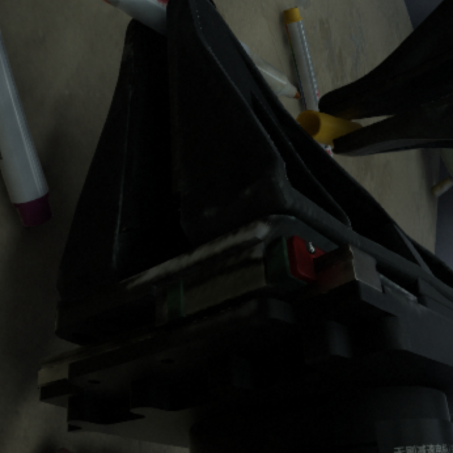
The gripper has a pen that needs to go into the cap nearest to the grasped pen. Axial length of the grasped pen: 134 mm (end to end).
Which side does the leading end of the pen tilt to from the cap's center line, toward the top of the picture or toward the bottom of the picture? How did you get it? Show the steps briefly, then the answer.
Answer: Leading end at (298, 97)
50 mm back along its center line: (202, 37)
If it were straight, that would be at (210, 67)
The difference has a component of 27.6 px toward the top of the picture
At about 3.62 px/mm, that's 27.6 / 3.62 = 7.6 mm
Its back end leans asin(7.6 / 50) = 9° that way, so its leading end points toward the bottom of the picture
Final answer: down

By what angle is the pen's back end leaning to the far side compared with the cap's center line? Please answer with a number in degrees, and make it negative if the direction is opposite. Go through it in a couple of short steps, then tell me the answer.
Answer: Leading end at (298, 97)
50 mm back along its center line: (202, 37)
If it were straight, that would be at (210, 67)
The difference has a component of 19.3 px to the far side
At about 2.79 px/mm, that's 19.3 / 2.79 = 6.9 mm
Its back end leans asin(6.9 / 50) = 8° that way, so its leading end points to the near side
Final answer: 8

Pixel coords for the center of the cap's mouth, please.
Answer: (307, 124)

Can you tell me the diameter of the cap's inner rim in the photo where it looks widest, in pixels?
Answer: 26

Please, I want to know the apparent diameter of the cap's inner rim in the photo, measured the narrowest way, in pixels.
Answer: 23

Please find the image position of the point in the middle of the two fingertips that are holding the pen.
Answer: (191, 27)

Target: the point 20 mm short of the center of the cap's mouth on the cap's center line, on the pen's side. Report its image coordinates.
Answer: (279, 117)

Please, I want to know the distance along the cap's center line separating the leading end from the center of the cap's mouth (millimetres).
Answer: 13.3

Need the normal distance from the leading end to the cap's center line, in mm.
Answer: 8.2
